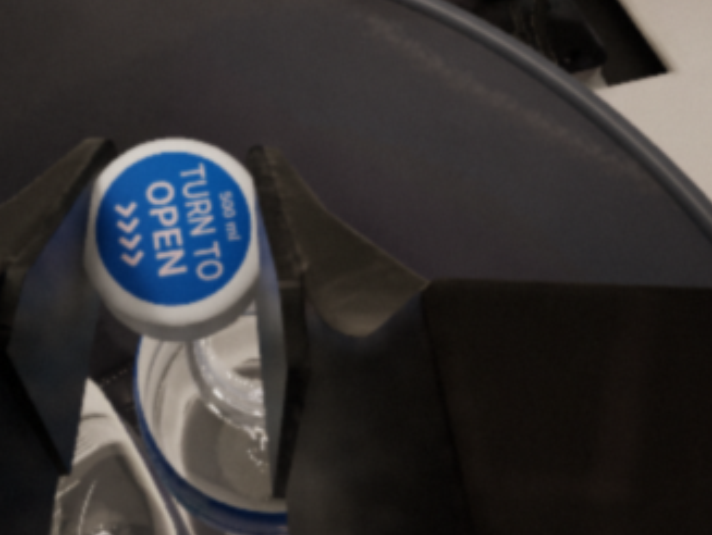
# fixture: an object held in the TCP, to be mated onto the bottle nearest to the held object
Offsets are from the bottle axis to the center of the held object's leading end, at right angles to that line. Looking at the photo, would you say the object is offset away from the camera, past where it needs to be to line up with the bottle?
Yes
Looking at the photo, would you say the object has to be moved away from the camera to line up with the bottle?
No
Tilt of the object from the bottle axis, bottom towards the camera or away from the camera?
Away
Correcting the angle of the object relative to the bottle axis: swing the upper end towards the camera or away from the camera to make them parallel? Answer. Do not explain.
Away
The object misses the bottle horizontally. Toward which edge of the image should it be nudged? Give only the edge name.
right
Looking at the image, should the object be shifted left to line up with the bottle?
No
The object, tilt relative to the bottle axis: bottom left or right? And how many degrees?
1.5 deg left
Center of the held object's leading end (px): [178, 249]
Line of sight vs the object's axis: 13.0 deg
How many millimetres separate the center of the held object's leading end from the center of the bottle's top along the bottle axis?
Unclear when looking along the axis: roughly 1 to 17 mm. A look from the side would help.
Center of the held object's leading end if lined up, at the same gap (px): [265, 300]
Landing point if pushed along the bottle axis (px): [184, 269]
